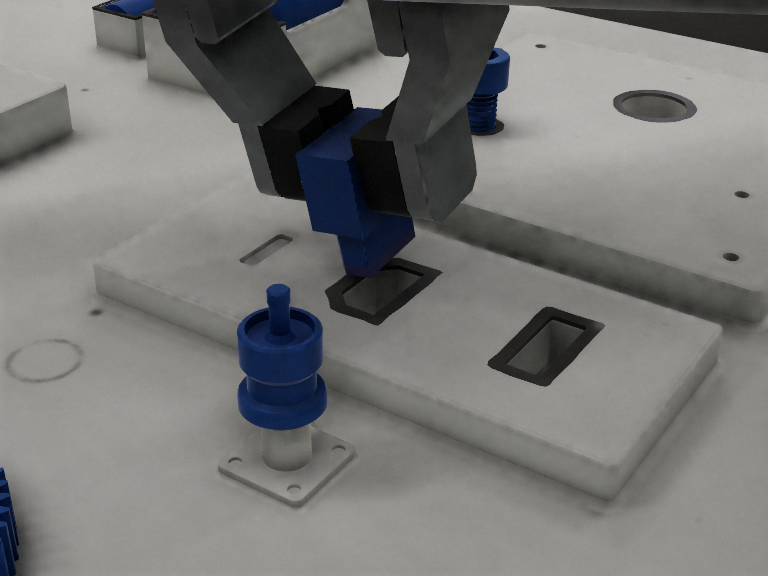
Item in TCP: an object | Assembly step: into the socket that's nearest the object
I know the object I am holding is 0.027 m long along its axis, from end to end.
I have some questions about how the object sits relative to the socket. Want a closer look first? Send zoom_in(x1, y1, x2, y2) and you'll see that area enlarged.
zoom_in(220, 110, 520, 410)
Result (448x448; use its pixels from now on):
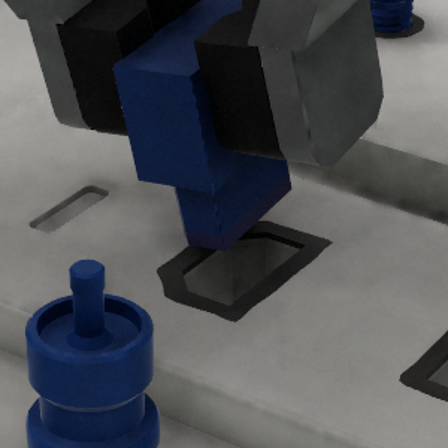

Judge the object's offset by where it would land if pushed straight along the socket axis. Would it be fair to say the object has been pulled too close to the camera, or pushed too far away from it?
pushed

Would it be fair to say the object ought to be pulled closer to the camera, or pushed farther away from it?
pulled

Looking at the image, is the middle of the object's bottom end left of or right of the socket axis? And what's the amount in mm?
left, 0.3 mm

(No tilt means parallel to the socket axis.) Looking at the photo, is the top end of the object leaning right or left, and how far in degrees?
Left, 11°

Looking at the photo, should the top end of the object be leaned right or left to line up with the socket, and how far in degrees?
Right, 11°

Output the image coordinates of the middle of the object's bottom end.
[235, 215]

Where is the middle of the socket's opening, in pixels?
[237, 263]

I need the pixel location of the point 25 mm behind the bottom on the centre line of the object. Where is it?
[200, 46]

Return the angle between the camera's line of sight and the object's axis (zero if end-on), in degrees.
61°

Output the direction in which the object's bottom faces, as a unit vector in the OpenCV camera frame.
[0.17, 0.84, 0.51]

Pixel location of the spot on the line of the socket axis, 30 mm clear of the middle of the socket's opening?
[239, 56]

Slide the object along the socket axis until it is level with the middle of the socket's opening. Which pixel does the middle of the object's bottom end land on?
[234, 239]
